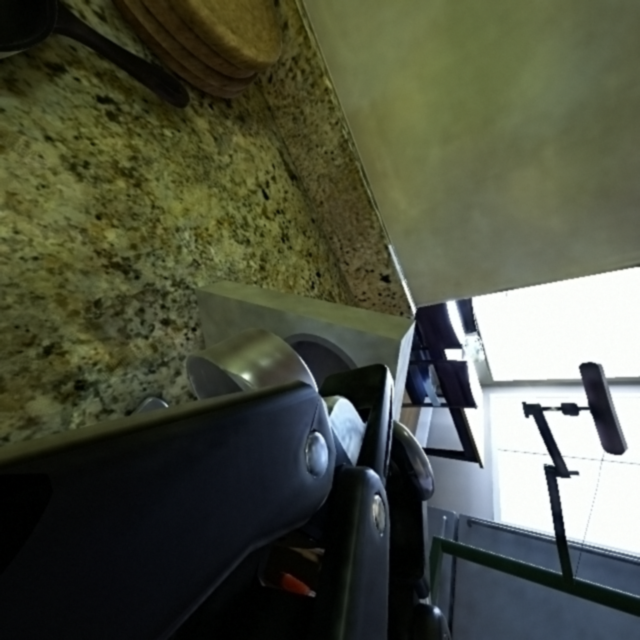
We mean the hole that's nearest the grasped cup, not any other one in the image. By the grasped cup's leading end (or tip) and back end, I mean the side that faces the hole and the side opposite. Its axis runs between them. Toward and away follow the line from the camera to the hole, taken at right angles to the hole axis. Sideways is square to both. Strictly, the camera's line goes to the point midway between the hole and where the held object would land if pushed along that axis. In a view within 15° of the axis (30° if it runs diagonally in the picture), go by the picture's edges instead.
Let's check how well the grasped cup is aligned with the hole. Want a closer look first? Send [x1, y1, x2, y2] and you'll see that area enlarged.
[160, 240, 470, 550]
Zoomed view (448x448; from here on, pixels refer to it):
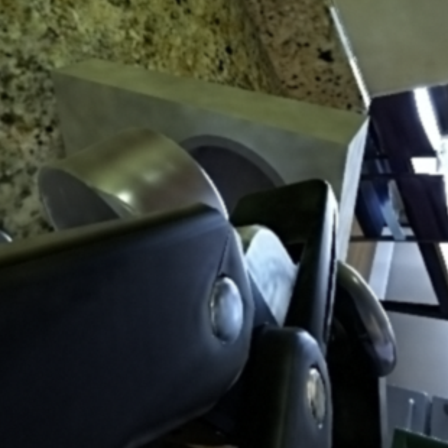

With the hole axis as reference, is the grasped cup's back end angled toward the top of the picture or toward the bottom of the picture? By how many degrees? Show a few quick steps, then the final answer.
Leading end at (169, 195)
10 mm back along its center line: (152, 209)
If it were straight, that would be at (153, 207)
The difference has a component of 0.4 px toward the bottom of the picture
At about 2.53 px/mm, that's 0.4 / 2.53 = 0.2 mm
Its back end leans asin(0.2 / 10) = 1° that way, so its leading end points toward the top of the picture
=> down, 1°

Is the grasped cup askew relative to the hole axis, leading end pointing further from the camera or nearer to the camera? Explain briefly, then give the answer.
Leading end at (169, 195)
10 mm back along its center line: (152, 209)
If it were straight, that would be at (153, 207)
The difference has a component of 2.7 px further from the camera
At about 1.52 px/mm, that's 2.7 / 1.52 = 1.8 mm
Its back end leans asin(1.8 / 10) = 10° that way, so its leading end points nearer to the camera
=> nearer

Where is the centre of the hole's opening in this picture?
(225, 210)

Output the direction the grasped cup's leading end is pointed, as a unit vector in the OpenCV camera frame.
[0.59, -0.45, 0.67]

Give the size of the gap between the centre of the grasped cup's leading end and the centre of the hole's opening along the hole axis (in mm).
32.5 mm

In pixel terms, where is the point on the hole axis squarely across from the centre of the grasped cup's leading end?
(185, 250)

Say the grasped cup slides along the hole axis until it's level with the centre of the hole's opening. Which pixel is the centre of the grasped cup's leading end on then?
(213, 161)
